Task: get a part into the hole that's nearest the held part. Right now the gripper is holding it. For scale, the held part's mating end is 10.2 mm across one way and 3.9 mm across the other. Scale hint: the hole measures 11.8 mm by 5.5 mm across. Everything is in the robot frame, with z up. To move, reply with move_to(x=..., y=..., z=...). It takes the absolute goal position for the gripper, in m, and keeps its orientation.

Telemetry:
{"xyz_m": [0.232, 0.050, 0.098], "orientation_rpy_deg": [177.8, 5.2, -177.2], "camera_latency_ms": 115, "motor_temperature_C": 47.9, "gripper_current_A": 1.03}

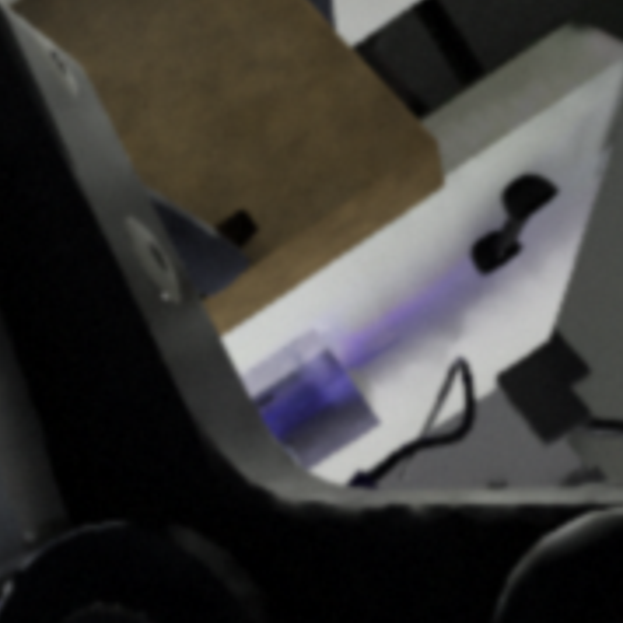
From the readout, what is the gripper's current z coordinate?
0.098 m
